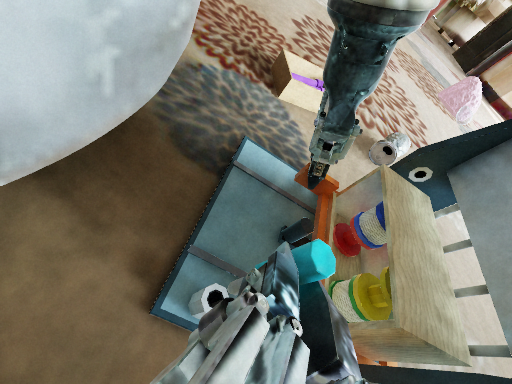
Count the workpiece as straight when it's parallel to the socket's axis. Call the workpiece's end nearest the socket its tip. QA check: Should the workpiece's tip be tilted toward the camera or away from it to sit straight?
The tip should be tilted 7° away from the camera.
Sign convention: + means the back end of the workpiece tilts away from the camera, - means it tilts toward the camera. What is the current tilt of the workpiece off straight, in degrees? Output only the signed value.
+7
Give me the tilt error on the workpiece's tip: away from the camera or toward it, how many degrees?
Toward the camera, 7°
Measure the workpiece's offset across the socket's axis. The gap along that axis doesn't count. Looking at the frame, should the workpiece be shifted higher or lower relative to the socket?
Lower
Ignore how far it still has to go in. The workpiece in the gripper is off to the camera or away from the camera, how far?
Away from the camera, 3 mm.
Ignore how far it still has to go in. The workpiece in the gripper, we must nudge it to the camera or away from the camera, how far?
To the camera, 3 mm.
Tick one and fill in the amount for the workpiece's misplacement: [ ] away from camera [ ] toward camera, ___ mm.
Away from camera, 3 mm
